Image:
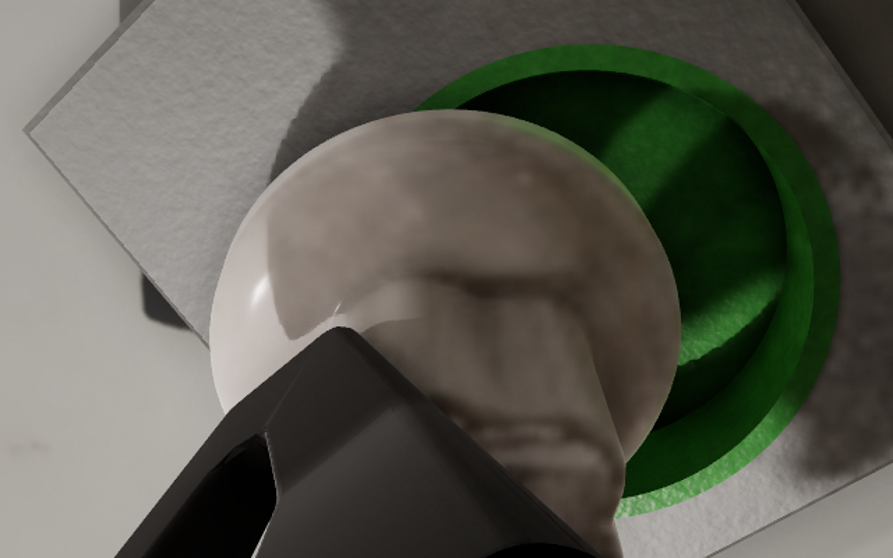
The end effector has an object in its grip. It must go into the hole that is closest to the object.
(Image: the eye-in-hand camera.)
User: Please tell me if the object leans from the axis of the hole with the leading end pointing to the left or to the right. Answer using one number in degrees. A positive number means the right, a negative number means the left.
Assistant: -13.8

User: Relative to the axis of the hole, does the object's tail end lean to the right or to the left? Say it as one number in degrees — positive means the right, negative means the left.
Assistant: 13.8

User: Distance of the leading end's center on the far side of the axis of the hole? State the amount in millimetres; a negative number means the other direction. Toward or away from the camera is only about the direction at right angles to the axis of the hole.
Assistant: 4.6

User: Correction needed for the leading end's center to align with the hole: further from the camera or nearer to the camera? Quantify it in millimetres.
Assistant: nearer, 4.6 mm

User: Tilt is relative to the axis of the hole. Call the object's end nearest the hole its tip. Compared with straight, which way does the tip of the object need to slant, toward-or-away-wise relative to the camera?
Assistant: Away from the camera

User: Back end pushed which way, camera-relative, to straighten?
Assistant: Toward the camera.

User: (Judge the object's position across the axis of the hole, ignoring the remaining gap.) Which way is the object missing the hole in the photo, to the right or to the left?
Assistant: It's missing it to the left.

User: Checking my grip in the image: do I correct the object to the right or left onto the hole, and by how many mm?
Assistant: Right, 13.5 mm
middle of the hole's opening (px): (570, 303)
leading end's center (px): (438, 327)
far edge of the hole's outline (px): (508, 491)
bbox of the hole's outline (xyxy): [353, 70, 813, 501]
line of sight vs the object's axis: 29.6°
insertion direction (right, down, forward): [0.24, -0.36, 0.90]
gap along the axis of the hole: 7.3 mm
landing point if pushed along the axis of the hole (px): (447, 308)
